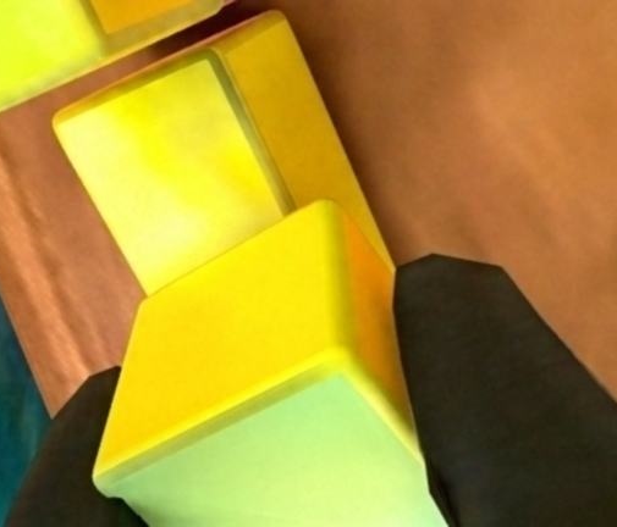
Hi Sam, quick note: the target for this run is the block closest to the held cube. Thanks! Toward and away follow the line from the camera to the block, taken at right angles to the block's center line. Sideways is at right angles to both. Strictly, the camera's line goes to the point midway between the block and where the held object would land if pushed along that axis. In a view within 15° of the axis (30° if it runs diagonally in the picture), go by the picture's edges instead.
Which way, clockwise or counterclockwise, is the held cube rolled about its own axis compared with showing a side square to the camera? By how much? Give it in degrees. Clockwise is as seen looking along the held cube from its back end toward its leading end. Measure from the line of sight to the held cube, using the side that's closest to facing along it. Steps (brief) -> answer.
Across its leading end, its midline runs from (205, 371) to (394, 272)
Square to the camera, that would run from (182, 325) to (409, 323)
So it's rolled about 33° counterclockwise
Answer: Counterclockwise, 33 degrees

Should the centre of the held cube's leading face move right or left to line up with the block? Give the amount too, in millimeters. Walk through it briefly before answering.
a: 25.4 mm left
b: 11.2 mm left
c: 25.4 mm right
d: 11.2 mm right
Leading end at (296, 324), block at (225, 280)
Gap along the axis ≈ 8.2 mm
Pushed straight on, it lands at (313, 293)
Its miss has a component of 79.7 px right
Scale that way ≈ 7.1 px/mm
Offset = 79.7 / 7.1 = 11.2 mm
Answer: b

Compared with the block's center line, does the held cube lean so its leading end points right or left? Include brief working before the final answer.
Leading end at (296, 324)
20 mm back along its center line: (296, 440)
If it were straight, that would be at (242, 422)
The difference has a component of 55.4 px right
At about 9.31 px/mm, that's 55.4 / 9.31 = 6.0 mm
Its back end leans asin(6.0 / 20) = 17° that way, so its leading end points left
Answer: Left

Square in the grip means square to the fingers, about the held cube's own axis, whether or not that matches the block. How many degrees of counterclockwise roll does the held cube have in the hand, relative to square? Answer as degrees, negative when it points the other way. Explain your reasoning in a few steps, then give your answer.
Across its leading end, its midline runs from (205, 371) to (394, 272)
Square in the fingers, that would run from (196, 361) to (402, 284)
So it's rolled about 8° counterclockwise
Answer: 8

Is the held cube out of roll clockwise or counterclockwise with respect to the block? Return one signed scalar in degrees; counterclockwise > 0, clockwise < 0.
7

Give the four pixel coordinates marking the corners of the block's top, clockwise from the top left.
(40, 118), (212, 40), (396, 429), (236, 458)

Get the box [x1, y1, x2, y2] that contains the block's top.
[40, 40, 396, 458]

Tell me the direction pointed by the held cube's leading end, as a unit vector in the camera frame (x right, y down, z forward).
[-0.03, -0.56, 0.83]

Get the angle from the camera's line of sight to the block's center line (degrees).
37 degrees

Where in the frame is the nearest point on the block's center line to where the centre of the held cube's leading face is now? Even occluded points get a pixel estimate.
(203, 310)
